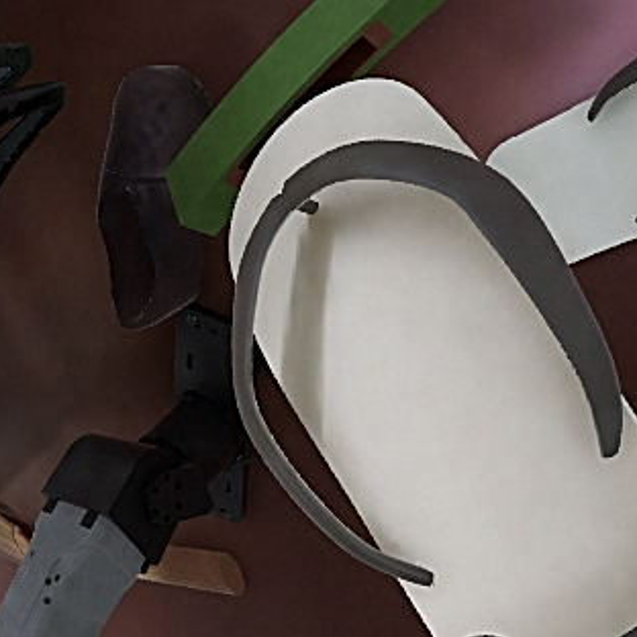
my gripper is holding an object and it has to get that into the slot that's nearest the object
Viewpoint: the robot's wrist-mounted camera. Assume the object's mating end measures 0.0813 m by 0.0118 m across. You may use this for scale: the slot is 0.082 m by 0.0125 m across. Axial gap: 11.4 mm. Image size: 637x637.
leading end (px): (292, 128)
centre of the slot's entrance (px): (304, 107)
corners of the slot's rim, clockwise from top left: (362, 35), (378, 49), (255, 176), (236, 167)
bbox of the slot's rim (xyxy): [236, 35, 378, 176]
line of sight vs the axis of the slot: 40°
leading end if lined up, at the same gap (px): (313, 121)
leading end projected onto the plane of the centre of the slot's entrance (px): (284, 114)

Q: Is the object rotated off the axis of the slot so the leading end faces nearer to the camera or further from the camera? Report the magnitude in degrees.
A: further, 5°

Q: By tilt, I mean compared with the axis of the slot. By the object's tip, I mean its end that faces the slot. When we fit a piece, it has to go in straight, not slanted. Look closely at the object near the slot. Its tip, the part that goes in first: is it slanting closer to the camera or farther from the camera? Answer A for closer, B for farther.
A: B

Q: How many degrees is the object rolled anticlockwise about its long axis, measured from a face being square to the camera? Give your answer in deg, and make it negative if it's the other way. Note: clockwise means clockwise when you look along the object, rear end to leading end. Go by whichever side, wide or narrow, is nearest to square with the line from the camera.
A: 19

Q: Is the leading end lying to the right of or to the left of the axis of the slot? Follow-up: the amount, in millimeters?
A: left, 9 mm

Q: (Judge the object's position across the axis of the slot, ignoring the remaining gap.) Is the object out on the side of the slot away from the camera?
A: No

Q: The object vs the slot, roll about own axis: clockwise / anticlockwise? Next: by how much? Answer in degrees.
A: clockwise, 4°

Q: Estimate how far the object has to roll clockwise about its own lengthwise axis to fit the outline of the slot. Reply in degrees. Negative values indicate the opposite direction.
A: -4
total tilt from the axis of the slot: 5°
